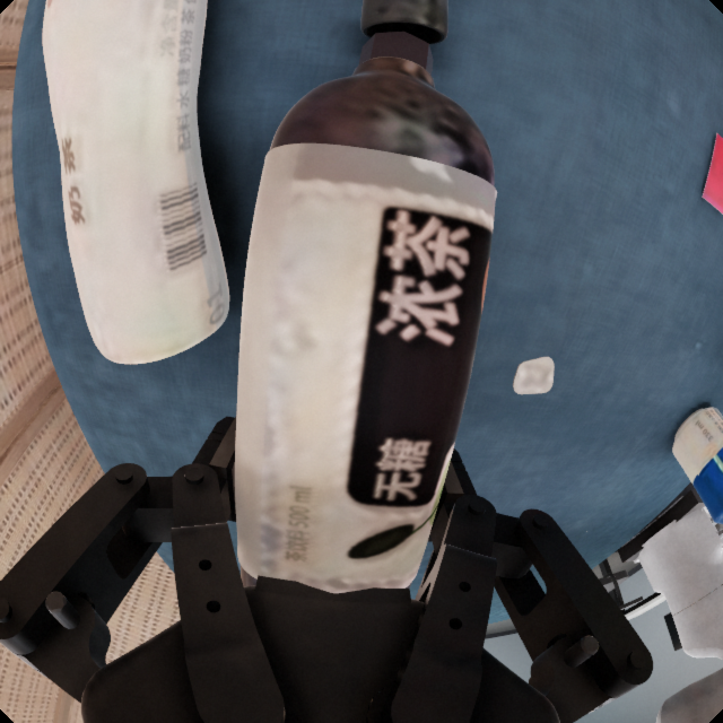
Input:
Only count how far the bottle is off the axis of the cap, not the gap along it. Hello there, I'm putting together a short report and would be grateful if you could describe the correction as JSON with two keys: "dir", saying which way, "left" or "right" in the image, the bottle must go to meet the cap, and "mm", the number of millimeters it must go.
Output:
{"dir": "right", "mm": 2}
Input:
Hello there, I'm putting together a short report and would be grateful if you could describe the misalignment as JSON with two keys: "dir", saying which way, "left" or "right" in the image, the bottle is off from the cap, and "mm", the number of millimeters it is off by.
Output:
{"dir": "left", "mm": 2}
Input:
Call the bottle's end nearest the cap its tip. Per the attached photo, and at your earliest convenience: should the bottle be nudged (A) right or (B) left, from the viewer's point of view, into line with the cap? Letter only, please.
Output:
A
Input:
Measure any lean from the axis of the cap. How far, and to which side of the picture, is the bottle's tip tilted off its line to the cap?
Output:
3.7° to the right
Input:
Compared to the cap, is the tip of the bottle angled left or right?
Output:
Right.
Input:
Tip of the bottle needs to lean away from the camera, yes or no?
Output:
No
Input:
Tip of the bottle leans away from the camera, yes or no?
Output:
Yes
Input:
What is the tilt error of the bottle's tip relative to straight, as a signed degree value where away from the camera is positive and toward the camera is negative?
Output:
+23.8°
